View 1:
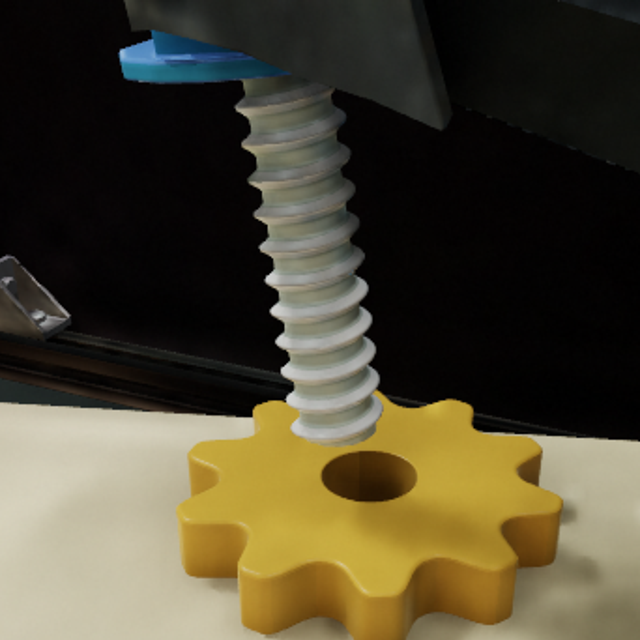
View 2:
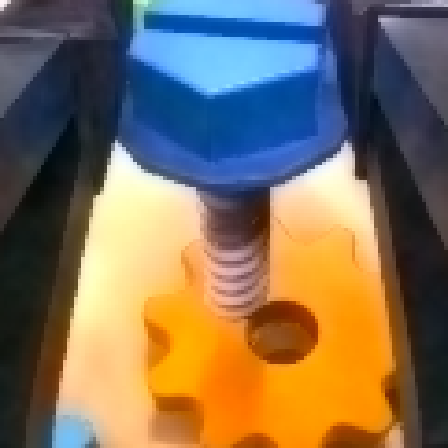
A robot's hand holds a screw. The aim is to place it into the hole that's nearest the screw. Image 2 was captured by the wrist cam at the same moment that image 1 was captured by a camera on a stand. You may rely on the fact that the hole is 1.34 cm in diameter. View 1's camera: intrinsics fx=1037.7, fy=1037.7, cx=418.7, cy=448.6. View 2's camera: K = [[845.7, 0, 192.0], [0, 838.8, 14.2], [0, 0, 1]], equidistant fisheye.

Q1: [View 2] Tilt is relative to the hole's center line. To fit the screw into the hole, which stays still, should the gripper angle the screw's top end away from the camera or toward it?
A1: Angle the top end 8 degrees toward the camera.
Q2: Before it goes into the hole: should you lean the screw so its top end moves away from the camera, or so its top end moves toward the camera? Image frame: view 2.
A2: toward
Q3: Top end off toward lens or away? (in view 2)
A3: away
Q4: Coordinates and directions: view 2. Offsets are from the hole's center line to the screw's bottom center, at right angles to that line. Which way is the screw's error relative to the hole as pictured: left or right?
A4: Left
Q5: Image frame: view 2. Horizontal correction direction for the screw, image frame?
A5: right
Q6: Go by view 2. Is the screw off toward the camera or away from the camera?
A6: away from the camera
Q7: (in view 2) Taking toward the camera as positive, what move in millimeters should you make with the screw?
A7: 1.7 mm
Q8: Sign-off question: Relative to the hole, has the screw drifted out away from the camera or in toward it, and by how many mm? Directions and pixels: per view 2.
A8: Out away from the camera, 1.7 mm
